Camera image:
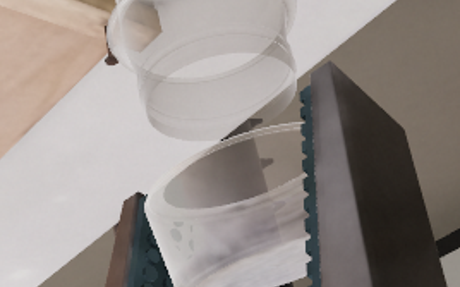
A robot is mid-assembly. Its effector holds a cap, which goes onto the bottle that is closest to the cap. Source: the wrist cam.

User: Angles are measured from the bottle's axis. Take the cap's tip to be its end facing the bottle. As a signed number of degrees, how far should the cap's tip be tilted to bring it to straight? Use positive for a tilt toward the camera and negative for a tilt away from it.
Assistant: -7.3°

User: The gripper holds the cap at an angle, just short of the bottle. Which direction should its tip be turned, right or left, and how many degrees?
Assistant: Right, 4.6 degrees

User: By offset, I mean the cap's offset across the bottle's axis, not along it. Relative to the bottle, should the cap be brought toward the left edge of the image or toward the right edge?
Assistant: It should be brought toward the left edge.
